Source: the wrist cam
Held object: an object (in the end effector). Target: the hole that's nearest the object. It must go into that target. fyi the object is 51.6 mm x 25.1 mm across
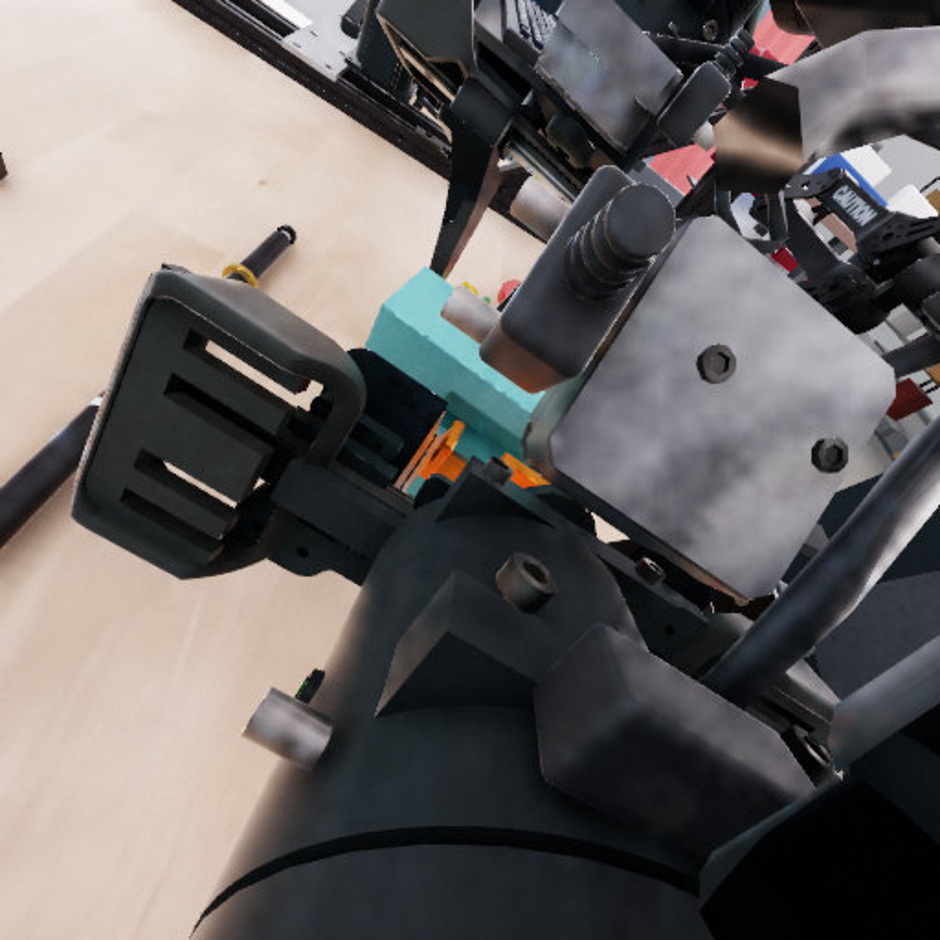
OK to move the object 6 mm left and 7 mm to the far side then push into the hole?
Not yet. That move goes the wrong way. Move the object 6 mm left and 7 mm to the near side. Then push it straight in.
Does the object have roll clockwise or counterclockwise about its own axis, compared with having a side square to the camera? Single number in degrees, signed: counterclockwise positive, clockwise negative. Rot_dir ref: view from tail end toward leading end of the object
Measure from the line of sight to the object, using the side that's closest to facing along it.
-16
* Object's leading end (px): [492, 466]
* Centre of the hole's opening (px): [486, 445]
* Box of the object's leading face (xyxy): [433, 418, 551, 500]
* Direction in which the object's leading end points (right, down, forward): [0.32, -0.67, 0.67]
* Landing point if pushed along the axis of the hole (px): [494, 461]
